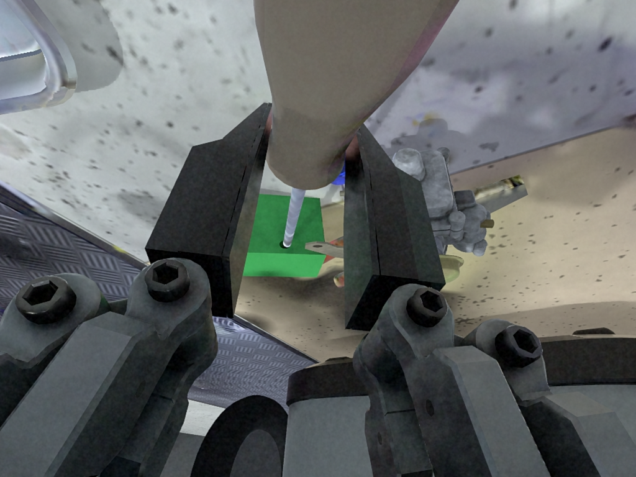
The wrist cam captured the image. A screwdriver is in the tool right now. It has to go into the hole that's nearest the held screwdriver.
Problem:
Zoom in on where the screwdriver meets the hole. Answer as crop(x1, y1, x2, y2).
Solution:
crop(230, 170, 330, 270)
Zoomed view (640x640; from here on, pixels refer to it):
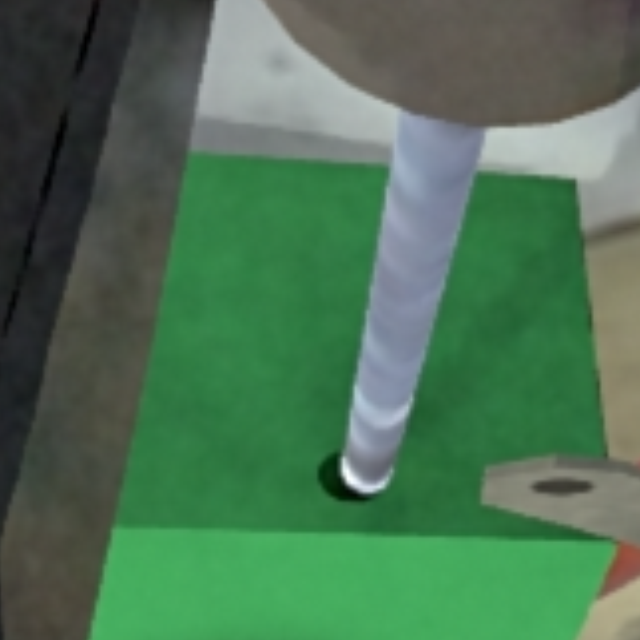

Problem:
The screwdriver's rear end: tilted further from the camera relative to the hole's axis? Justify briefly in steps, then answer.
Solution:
If it were straight, the screwdriver would be seen about 33° from end-on
It's seen about 12° from end-on
Its rear end leans 33 - 12 = 21° nearer to the camera, so its leading end points further from the camera
Answer: no
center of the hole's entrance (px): (350, 476)
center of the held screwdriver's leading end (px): (367, 468)
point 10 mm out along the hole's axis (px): (361, 427)
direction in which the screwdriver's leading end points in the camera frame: [-0.15, 0.21, 0.97]
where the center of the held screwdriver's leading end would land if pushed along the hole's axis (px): (364, 478)
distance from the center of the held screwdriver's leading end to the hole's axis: 1.6 mm
